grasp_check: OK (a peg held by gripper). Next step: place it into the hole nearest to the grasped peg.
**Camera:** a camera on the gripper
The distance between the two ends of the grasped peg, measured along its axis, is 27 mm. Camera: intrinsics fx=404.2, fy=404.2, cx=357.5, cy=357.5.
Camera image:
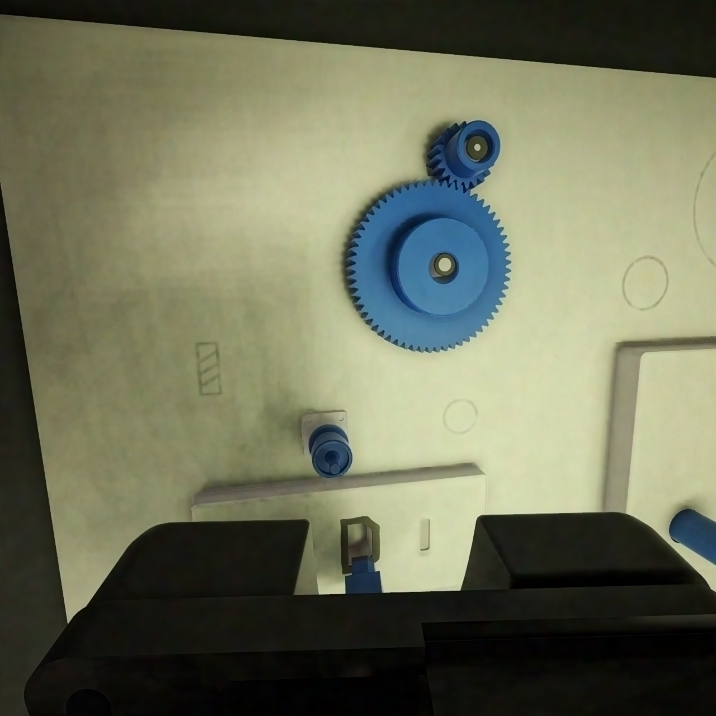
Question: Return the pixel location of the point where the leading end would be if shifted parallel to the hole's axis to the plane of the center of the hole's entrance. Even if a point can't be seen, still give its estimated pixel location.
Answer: (361, 557)
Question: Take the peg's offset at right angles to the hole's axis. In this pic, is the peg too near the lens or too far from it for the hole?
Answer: Too far
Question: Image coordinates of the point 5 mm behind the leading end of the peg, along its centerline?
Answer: (366, 584)
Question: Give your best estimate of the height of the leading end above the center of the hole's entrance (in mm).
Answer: 9.4
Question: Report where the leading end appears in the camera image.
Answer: (365, 573)
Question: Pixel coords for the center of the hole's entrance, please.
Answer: (360, 544)
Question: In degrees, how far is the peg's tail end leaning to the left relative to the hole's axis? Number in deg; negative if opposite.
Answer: +11
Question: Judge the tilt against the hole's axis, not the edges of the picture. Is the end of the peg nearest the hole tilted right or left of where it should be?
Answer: right
